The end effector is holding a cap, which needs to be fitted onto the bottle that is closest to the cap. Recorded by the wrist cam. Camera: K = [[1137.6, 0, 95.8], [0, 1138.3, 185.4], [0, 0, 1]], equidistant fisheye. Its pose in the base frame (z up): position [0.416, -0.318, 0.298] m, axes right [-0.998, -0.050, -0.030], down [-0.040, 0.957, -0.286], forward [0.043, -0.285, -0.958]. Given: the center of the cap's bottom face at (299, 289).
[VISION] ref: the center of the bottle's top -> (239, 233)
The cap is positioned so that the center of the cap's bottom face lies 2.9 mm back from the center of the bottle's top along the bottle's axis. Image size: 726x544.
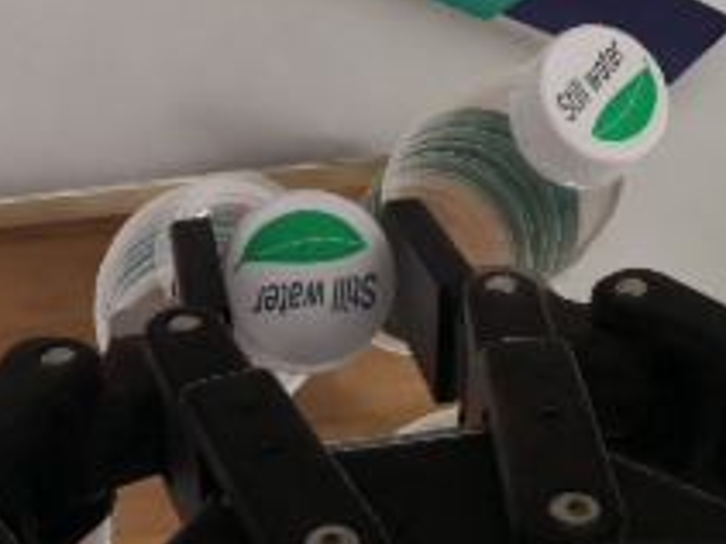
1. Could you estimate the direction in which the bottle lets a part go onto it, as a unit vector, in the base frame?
[0.00, 0.00, -1.00]
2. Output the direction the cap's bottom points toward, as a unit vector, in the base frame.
[-0.03, -0.04, -1.00]
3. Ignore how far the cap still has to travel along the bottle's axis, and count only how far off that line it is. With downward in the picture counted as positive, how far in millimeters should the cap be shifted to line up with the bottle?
-11.7 mm
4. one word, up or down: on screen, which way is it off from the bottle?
down
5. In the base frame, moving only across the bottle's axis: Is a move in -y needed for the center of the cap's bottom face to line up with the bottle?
yes
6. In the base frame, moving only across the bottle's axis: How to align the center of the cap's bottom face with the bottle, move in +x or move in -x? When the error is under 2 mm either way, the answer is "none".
+x
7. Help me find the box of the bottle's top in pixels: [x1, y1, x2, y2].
[173, 170, 304, 298]
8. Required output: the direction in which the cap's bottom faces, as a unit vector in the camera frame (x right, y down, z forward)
[0.06, 0.25, 0.97]
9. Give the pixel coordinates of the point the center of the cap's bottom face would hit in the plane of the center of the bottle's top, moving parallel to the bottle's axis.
(297, 292)
